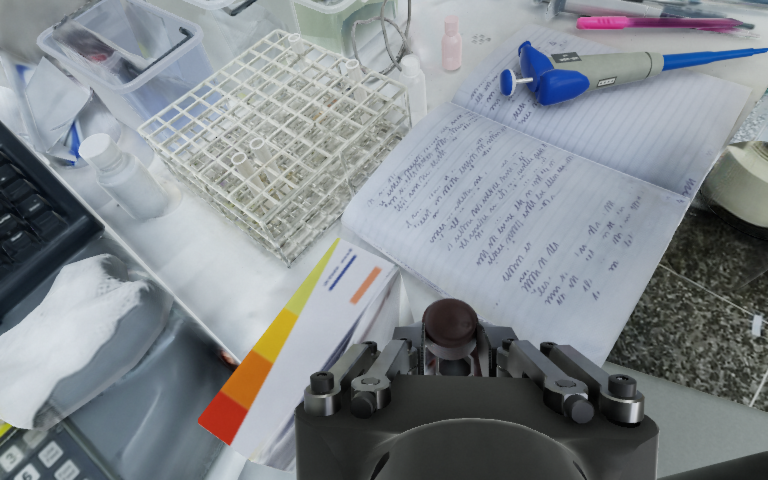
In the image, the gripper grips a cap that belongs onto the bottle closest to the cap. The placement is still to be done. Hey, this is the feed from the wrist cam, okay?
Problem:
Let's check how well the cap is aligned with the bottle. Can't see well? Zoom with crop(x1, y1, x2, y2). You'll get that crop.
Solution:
crop(380, 260, 520, 400)
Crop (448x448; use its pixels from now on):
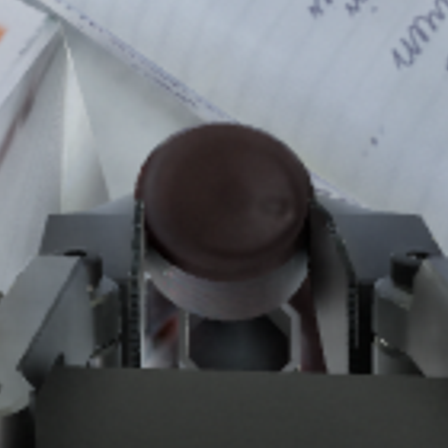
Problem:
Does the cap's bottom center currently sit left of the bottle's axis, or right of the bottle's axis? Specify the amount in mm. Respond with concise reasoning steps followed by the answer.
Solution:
Bottom at (225, 241), bottle at (239, 336)
Gap along the axis ≈ 32.9 mm
Pushed straight on, it lands at (225, 307)
Its miss has a component of 13.8 px left
Scale that way ≈ 5.73 px/mm
Offset = 13.8 / 5.73 = 2.4 mm
Final answer: left, 2.4 mm
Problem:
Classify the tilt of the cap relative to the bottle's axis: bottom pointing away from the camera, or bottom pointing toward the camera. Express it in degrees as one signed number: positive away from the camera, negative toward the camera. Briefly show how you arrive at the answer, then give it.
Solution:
If it were straight, the cap would be seen about 20° from end-on
It's seen about 27° from end-on
Its tail end leans 27 - 20 = 7° away from the camera, so its bottom points toward the camera
Final answer: -7
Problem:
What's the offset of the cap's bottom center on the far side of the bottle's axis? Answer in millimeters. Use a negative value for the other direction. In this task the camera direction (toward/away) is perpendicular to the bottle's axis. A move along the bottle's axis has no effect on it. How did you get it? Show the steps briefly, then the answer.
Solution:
Bottom at (225, 241), bottle at (239, 336)
Gap along the axis ≈ 32.9 mm
Pushed straight on, it lands at (225, 307)
Its miss has a component of 28.0 px away from the camera
Scale that way ≈ 5.58 px/mm
Offset = 28.0 / 5.58 = 5.0 mm
Final answer: +5.0
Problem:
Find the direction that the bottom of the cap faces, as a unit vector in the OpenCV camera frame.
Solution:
[0.10, 0.63, 0.77]
